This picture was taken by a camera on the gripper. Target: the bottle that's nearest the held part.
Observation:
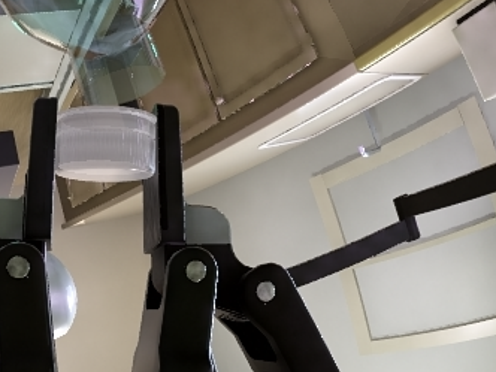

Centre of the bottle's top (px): (123, 87)
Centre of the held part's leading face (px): (105, 121)
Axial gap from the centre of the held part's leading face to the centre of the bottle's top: 8.2 mm
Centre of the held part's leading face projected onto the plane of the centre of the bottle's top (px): (97, 93)
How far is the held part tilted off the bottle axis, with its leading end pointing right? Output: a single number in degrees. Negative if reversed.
16
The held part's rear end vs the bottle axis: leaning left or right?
Left
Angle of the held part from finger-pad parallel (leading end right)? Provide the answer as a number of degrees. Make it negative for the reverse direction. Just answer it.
0
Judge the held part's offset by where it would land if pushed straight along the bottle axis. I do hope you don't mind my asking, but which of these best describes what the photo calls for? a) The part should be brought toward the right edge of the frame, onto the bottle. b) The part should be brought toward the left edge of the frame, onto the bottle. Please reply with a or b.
a
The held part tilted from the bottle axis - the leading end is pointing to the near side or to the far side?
Near side
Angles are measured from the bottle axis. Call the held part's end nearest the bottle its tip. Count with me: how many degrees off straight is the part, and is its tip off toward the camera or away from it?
2 degrees, toward the camera.
